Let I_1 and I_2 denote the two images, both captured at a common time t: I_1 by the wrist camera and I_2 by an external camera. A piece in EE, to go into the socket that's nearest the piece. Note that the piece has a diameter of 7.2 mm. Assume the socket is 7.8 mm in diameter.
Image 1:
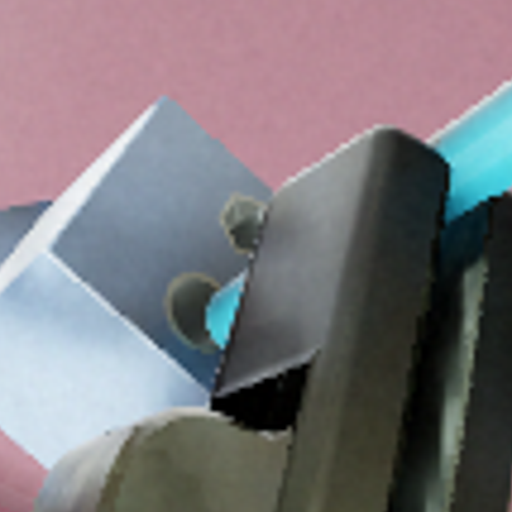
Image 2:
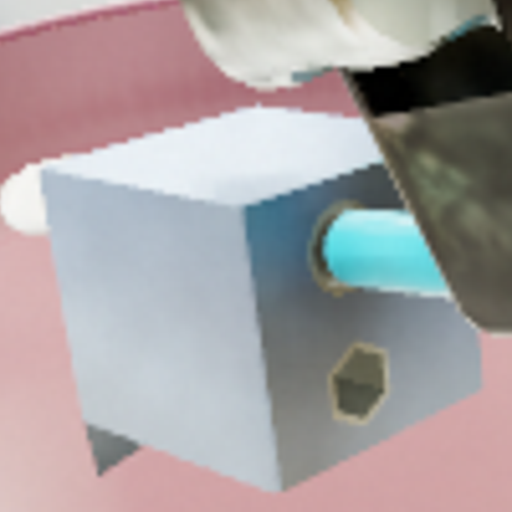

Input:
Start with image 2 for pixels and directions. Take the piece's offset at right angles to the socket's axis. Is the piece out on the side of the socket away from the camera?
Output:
No
